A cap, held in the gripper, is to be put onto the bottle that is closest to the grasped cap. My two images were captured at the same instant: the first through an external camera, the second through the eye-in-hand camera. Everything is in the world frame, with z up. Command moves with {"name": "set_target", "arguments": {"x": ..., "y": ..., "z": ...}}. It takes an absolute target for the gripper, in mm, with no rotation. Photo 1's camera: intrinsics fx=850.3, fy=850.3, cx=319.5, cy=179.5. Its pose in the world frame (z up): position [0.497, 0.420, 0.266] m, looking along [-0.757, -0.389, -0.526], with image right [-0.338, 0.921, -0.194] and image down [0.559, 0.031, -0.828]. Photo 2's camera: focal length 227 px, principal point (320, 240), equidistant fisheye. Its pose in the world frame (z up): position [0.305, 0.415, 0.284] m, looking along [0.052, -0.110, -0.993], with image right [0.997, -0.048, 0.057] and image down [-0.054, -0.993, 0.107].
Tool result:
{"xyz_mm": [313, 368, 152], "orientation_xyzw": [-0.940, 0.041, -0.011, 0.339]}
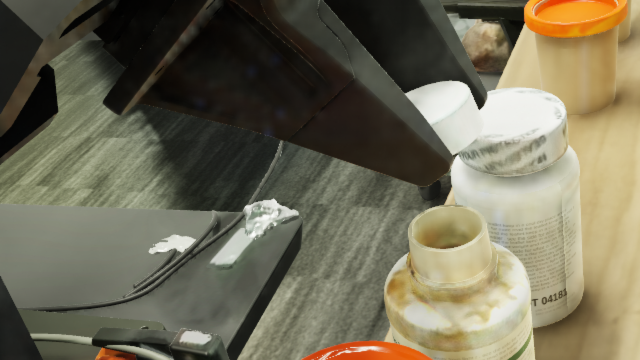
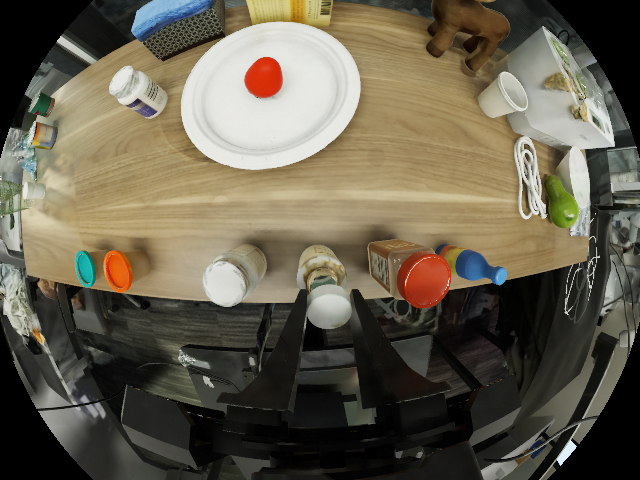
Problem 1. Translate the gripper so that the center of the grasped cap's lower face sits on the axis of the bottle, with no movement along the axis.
{"name": "set_target", "arguments": {"x": 313, "y": 368, "z": 152}}
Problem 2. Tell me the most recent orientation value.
[-0.940, 0.041, -0.011, 0.339]
